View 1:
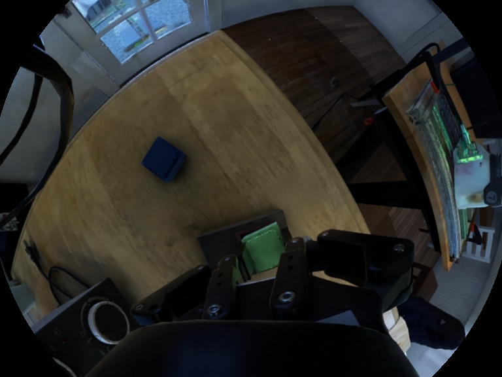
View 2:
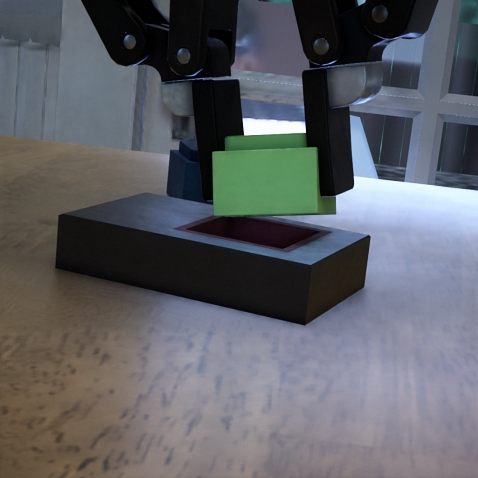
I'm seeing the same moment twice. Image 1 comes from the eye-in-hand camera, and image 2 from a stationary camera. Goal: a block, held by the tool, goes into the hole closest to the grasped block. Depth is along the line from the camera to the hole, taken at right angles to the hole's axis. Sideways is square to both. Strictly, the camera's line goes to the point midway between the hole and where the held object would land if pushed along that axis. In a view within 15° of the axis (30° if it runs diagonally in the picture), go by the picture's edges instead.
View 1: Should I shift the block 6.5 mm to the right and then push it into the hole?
Not yet. That move goes the wrong way. Tilt the block's rear end 10° to the right and 11° further from the camera, pivoting on its leading end. Roll it 9° clockwise, as seen from its rear end. Move the block 6.5 mm to the left. Then slide it straight in.
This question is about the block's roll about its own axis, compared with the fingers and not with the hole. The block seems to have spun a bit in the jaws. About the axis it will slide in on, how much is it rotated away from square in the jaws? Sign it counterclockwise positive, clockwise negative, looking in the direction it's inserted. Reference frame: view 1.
9°
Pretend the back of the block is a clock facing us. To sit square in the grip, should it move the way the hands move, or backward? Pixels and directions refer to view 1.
It should move the way the hands move, 9°.
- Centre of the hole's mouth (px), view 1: [260, 245]
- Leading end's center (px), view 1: [267, 244]
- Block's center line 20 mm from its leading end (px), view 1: [266, 249]
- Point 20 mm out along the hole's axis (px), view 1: [264, 253]
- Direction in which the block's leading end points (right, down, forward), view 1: [0.14, 0.09, 0.99]
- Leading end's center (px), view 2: [276, 215]
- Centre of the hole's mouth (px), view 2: [254, 230]
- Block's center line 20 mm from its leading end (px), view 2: [275, 150]
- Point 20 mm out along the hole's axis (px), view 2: [261, 167]
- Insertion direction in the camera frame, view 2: [-0.10, 0.97, 0.22]
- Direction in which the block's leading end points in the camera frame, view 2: [0.02, 1.00, 0.00]
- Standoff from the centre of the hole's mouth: 5.8 mm
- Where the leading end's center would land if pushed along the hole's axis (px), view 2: [274, 233]
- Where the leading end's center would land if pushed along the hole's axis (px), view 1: [266, 242]
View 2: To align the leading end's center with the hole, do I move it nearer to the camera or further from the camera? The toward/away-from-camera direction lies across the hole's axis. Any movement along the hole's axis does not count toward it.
Further
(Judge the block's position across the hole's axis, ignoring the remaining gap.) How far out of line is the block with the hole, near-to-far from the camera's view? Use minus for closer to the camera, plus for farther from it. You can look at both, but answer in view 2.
-1.6 mm
